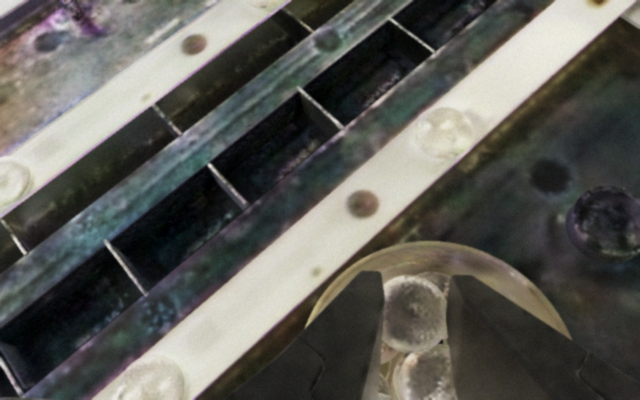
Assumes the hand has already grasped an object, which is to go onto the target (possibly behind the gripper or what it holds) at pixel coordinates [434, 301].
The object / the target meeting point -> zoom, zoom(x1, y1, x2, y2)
zoom(290, 220, 470, 400)
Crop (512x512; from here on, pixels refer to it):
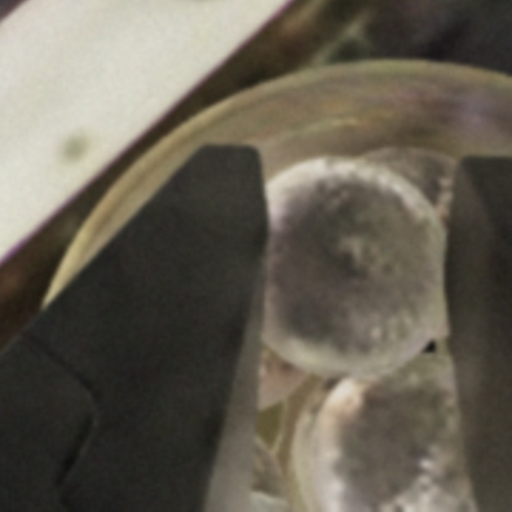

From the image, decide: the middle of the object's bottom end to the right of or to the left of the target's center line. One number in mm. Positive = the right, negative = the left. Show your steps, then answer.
Lower end at (341, 267), target at (410, 231)
Gap along the axis ≈ 8.5 mm
Pushed straight on, it lands at (334, 292)
Its miss has a component of 80.2 px to the left
Scale that way ≈ 13.11 px/mm
Offset = 80.2 / 13.11 = 6.1 mm
Final answer: -6.1

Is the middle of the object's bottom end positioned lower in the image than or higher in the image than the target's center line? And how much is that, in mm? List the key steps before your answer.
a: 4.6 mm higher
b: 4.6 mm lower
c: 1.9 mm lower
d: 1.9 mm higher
Lower end at (341, 267), target at (410, 231)
Gap along the axis ≈ 8.5 mm
Pushed straight on, it lands at (334, 292)
Its miss has a component of 59.4 px toward the bottom of the picture
Scale that way ≈ 12.91 px/mm
Offset = 59.4 / 12.91 = 4.6 mm
Final answer: b

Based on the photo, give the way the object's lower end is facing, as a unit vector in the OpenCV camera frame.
[0.02, 0.36, 0.93]

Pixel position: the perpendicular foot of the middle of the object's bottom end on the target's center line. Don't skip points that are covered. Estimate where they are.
(421, 202)
